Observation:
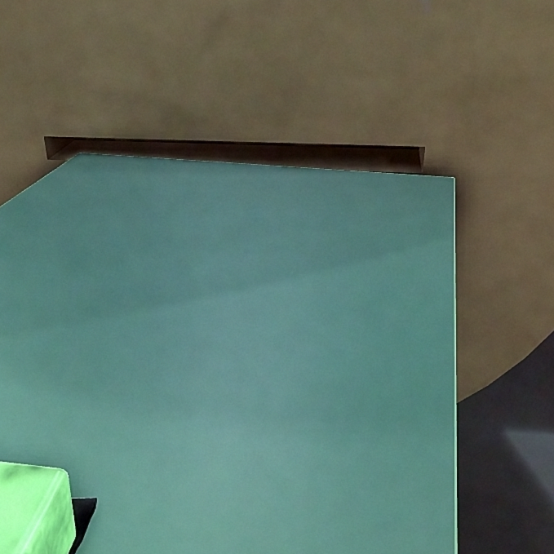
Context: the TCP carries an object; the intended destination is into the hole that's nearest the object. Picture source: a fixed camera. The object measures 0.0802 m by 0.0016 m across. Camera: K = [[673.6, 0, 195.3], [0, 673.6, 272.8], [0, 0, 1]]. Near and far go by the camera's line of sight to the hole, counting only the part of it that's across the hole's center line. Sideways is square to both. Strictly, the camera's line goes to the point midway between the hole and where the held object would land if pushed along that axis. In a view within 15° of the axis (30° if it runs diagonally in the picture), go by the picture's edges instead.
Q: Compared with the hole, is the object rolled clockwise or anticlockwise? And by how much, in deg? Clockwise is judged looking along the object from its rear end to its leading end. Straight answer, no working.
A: 0°
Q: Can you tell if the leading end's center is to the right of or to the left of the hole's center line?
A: Right
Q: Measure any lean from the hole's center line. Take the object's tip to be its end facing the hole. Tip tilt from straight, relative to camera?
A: 3° toward the camera.
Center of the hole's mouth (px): (221, 153)
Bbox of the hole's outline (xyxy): [43, 136, 425, 173]
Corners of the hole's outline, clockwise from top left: (43, 136), (425, 146), (422, 173), (47, 159)
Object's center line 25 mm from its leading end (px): (216, 213)
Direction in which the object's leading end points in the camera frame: [0.32, -0.46, 0.83]
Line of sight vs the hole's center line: 22°
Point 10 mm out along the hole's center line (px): (211, 168)
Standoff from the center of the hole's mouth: 5.6 mm
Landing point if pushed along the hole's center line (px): (255, 159)
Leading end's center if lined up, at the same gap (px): (216, 161)
